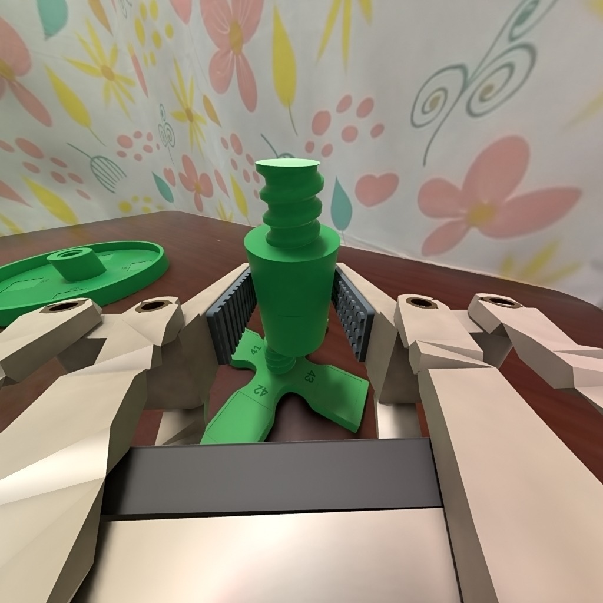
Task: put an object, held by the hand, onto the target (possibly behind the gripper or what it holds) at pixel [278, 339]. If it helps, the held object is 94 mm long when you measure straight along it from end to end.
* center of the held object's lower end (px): (295, 329)
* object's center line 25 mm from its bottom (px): (294, 304)
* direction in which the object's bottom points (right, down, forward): [-0.01, 0.72, 0.69]
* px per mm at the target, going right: 1.4
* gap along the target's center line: 7.1 mm
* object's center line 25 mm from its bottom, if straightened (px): (294, 301)
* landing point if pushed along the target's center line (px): (295, 336)

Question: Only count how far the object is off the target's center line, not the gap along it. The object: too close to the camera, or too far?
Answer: Too far

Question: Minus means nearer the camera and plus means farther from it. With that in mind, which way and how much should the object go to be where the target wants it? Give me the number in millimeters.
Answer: -2.0 mm

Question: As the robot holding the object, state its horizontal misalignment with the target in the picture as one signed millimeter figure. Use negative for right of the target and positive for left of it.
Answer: -12.2 mm

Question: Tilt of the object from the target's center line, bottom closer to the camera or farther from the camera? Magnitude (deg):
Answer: 6° farther

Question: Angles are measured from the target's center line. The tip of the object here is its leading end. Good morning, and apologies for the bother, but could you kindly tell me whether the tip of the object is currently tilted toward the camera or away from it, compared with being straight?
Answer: Away

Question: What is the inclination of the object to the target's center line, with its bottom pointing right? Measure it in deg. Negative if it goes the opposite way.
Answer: 1
